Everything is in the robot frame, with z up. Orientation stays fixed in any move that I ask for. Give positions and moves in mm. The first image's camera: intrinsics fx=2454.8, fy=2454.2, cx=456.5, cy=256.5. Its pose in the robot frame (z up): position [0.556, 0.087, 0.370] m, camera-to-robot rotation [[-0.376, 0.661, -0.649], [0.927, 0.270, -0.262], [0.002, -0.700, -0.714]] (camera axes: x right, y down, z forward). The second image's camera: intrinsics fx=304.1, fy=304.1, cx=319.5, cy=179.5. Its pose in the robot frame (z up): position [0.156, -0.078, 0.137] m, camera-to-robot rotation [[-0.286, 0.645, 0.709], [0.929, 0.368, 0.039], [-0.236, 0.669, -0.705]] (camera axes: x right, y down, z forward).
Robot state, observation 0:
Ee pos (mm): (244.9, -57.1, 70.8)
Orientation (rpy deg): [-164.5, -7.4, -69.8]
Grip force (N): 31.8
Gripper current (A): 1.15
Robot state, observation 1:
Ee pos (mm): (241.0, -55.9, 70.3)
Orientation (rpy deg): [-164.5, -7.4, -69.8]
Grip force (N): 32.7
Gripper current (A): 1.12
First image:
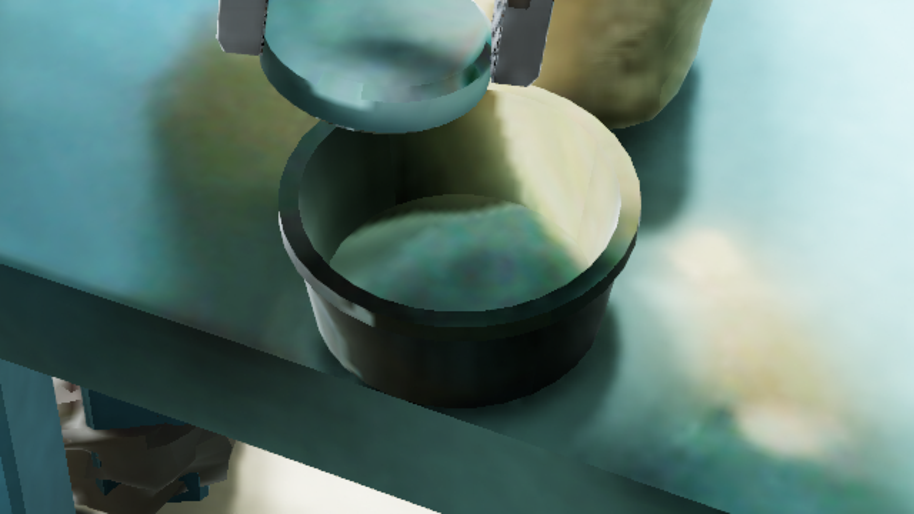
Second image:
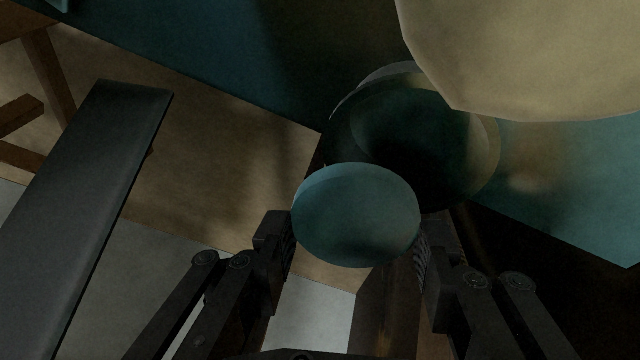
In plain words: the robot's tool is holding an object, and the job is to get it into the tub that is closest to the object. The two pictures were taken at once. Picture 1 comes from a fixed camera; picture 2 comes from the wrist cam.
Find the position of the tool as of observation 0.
(244.9, -57.1, 70.8)

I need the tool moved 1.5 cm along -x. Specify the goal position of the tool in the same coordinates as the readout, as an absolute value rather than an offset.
(226.0, -55.9, 70.3)
